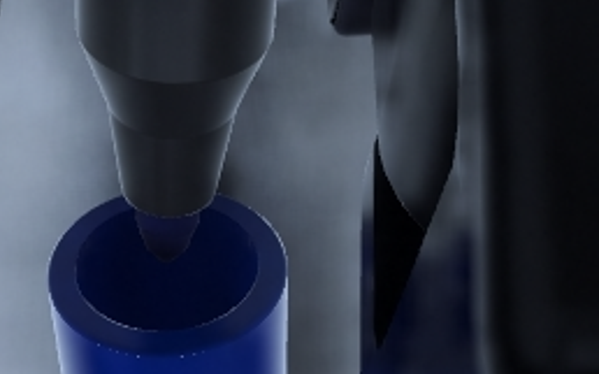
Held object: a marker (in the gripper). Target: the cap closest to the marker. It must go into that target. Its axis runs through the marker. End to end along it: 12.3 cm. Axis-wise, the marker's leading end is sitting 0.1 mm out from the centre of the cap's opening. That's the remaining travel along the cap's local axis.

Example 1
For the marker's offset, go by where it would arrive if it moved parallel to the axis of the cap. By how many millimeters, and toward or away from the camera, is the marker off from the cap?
0.6 mm away from the camera.

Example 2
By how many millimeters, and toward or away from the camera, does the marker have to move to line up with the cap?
0.6 mm toward the camera.

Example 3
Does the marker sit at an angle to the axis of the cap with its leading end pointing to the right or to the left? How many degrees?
Left, 5°

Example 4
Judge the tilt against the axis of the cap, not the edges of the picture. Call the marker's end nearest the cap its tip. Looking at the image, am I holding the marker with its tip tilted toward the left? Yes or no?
Yes

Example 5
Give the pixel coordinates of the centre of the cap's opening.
[166, 263]

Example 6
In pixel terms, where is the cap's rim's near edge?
[171, 331]

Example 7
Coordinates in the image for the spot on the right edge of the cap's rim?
[258, 257]

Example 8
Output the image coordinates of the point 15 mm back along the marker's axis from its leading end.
[172, 96]

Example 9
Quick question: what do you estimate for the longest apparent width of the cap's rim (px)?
185 px

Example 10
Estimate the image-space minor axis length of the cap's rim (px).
129 px

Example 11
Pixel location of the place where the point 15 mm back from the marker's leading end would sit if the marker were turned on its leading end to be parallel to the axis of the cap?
[154, 97]

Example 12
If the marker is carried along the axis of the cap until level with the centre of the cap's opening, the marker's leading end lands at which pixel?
[166, 258]
